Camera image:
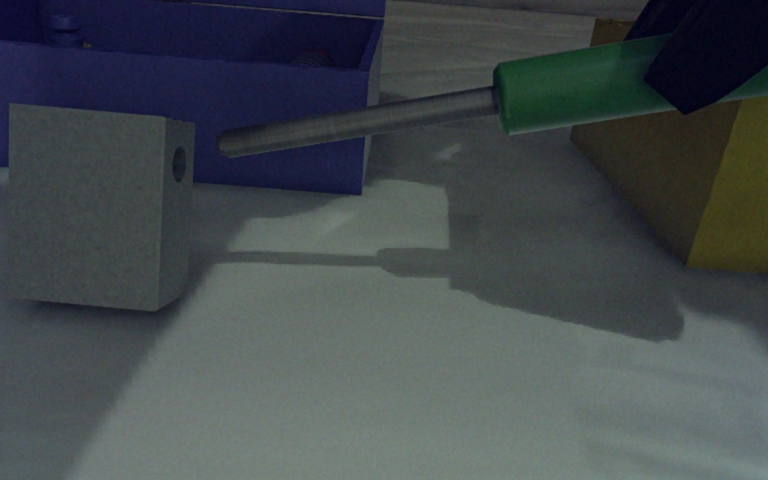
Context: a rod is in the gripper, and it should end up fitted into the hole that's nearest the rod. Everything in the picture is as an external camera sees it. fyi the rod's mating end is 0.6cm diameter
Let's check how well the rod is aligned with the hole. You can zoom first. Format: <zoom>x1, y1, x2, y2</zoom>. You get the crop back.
<zoom>80, 10, 340, 270</zoom>
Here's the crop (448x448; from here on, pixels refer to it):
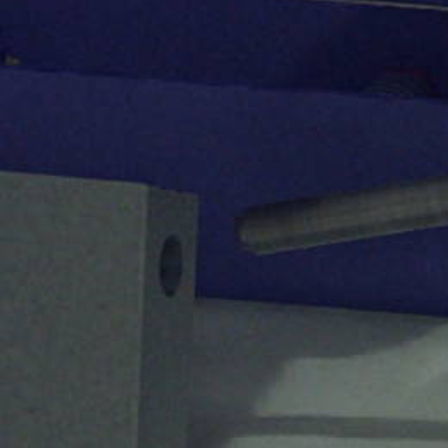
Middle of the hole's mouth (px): (171, 266)
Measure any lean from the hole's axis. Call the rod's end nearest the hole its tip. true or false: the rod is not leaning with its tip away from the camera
false
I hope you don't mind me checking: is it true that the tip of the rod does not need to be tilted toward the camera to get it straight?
No
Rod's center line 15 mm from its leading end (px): (353, 214)
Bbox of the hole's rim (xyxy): [159, 234, 182, 297]
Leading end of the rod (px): (239, 233)
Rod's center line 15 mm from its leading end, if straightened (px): (357, 243)
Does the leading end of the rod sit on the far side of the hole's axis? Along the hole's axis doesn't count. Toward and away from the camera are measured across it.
No
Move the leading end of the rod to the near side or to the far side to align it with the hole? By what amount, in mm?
2 mm to the far side
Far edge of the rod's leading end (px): (247, 233)
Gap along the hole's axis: 9 mm
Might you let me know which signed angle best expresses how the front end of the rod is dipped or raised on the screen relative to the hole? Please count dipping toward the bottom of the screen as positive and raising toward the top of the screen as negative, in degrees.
+14°
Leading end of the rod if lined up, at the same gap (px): (242, 272)
